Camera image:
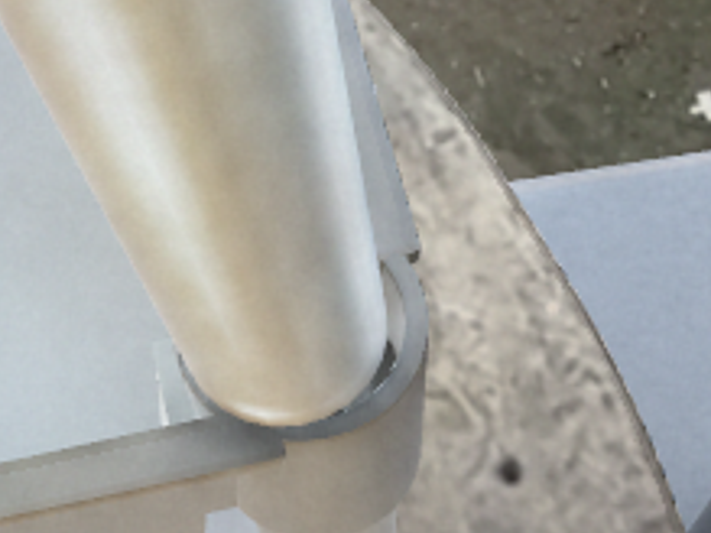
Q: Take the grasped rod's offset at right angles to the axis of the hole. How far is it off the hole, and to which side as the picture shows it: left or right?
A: 1.1 mm to the left
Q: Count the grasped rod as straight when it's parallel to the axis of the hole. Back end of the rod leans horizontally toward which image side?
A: Left
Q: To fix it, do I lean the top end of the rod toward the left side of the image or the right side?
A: Right side
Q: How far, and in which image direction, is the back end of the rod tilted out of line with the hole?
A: 3° to the left
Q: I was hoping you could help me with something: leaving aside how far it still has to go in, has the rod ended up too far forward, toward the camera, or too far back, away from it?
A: forward
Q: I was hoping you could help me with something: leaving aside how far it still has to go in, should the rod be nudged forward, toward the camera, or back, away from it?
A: back
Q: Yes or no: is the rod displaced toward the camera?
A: Yes
